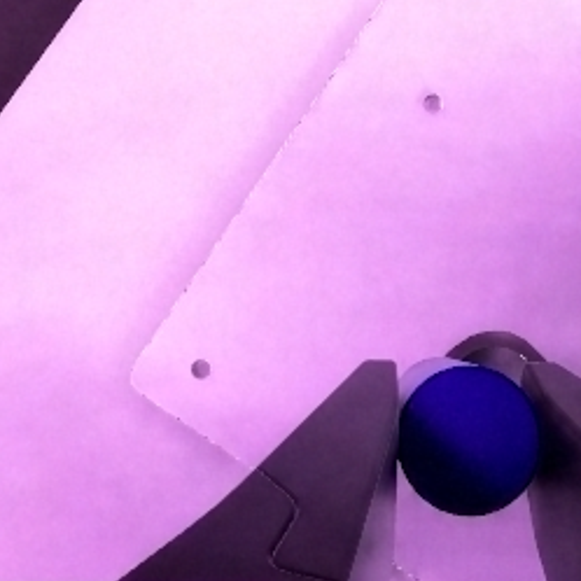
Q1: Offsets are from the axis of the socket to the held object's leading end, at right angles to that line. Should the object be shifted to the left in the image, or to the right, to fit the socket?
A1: It should be shifted to the right.
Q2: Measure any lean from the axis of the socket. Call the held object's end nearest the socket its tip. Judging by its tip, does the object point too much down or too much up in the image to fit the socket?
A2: down
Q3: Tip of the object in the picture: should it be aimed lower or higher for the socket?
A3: higher
